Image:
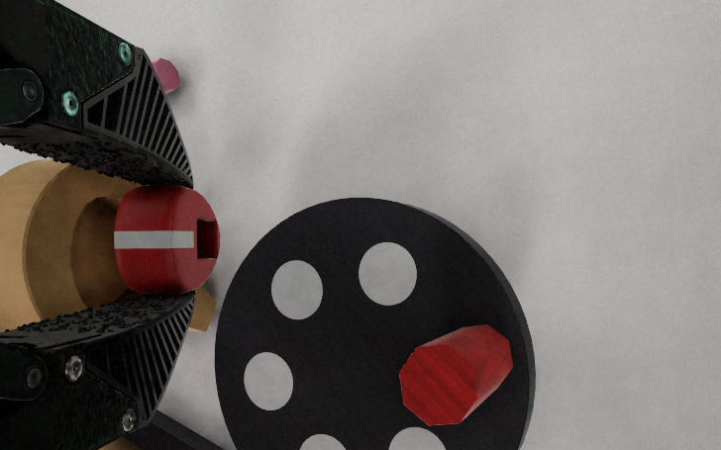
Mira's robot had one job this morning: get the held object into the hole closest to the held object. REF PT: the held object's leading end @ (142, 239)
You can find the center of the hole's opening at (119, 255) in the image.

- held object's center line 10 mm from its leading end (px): (172, 239)
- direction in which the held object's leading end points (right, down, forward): [-0.99, 0.00, 0.14]
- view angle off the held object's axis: 58°
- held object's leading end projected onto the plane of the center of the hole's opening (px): (111, 239)
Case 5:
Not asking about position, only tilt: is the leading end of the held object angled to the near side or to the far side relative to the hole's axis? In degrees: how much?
14° to the near side
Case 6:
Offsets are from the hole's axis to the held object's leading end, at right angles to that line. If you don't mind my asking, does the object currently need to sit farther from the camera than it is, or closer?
farther
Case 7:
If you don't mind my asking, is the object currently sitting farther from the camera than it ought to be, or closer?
closer
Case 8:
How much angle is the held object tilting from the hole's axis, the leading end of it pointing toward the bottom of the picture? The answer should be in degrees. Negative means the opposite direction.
1
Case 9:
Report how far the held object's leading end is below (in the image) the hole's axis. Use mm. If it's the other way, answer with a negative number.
-4.9
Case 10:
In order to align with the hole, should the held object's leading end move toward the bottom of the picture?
yes
